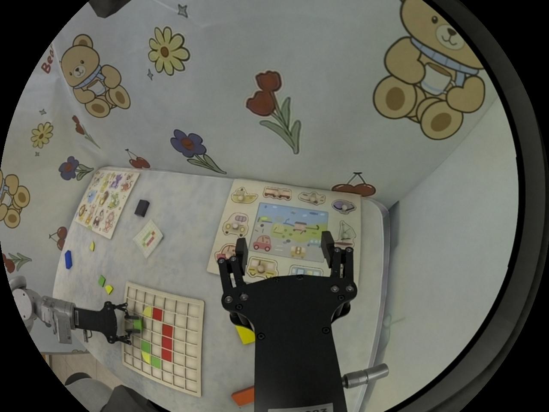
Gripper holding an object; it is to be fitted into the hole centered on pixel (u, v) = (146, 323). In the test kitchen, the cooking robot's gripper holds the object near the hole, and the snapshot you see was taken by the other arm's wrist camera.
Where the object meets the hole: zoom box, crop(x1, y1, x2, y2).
crop(100, 260, 200, 360)
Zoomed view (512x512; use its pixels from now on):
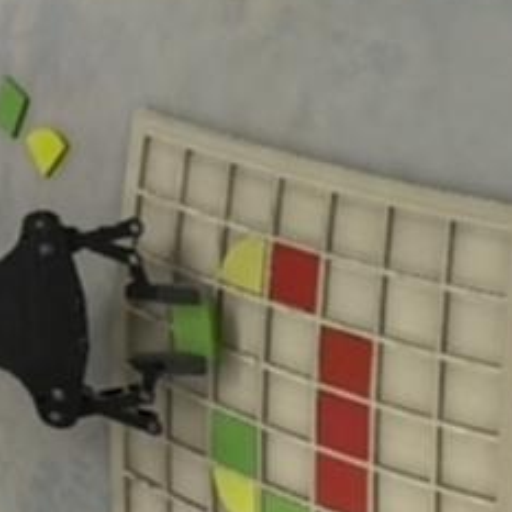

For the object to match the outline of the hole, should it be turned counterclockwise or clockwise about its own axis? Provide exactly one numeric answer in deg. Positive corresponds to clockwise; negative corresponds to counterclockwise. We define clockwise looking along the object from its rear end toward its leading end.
11

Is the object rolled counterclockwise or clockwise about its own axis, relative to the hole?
counterclockwise
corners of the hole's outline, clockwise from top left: (217, 287), (262, 303), (259, 360), (214, 342)

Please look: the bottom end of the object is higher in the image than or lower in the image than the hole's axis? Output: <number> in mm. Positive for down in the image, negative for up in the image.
0.4

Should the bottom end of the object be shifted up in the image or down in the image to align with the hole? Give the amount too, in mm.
up, 0.4 mm

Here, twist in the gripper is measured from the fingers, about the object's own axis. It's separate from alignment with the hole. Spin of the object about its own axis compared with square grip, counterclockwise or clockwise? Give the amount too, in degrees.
0 degrees

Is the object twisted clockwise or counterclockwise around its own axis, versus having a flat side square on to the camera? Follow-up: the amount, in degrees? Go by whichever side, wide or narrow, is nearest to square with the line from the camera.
clockwise, 10 degrees
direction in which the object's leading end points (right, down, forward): [0.15, 0.42, 0.90]
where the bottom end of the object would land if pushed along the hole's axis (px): (215, 326)

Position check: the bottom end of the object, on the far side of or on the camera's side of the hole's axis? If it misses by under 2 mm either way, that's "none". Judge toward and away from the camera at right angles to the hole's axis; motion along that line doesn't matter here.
far side

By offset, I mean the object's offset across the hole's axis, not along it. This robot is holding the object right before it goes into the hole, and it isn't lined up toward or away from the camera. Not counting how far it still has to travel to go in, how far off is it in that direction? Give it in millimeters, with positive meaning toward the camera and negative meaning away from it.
-14.3 mm
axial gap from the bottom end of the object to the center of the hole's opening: 12.6 mm
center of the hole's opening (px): (237, 323)
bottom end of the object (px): (197, 327)
